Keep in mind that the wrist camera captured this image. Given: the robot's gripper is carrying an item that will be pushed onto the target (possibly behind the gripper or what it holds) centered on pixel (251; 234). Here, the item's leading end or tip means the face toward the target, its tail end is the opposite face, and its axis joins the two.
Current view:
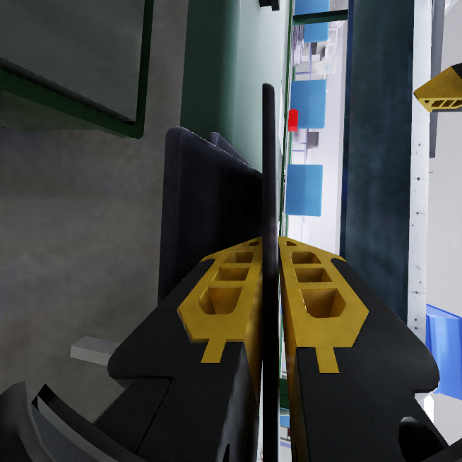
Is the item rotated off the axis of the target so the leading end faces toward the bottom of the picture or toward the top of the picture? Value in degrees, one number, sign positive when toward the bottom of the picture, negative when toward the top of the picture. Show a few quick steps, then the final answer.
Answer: Leading end at (269, 225)
10 mm back along its center line: (278, 225)
If it were straight, that would be at (278, 225)
The difference has a component of 0.8 px toward the top of the picture
At about 0.9 px/mm, that's 0.8 / 0.9 = 0.9 mm
Its tail end leans asin(0.9 / 10) = 5° that way, so its leading end points toward the bottom of the picture
Answer: 5
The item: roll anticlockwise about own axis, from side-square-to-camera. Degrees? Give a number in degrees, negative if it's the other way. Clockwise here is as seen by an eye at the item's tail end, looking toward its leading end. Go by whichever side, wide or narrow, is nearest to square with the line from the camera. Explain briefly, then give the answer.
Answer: Across its leading end, its midline runs from (268, 158) to (269, 297)
Square to the camera, that would run from (269, 160) to (269, 302)
So it's rolled about 6° anticlockwise
Answer: 6
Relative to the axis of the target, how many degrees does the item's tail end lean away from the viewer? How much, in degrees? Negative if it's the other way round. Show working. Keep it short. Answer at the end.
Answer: If it were straight, the item would be seen about 82° from end-on
It's seen about 89° from end-on
Its tail end leans 89 - 82 = 7° away from the viewer, so its leading end points toward the viewer
Answer: 7
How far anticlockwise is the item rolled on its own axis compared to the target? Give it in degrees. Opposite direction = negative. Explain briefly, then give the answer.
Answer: Across its leading end, its midline runs from (268, 158) to (269, 297)
Matched to the target, that would run from (268, 156) to (269, 293)
So it's rolled about 5° clockwise
Answer: -5
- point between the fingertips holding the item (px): (272, 243)
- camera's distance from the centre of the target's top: 18.9 cm
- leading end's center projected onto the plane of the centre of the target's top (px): (252, 223)
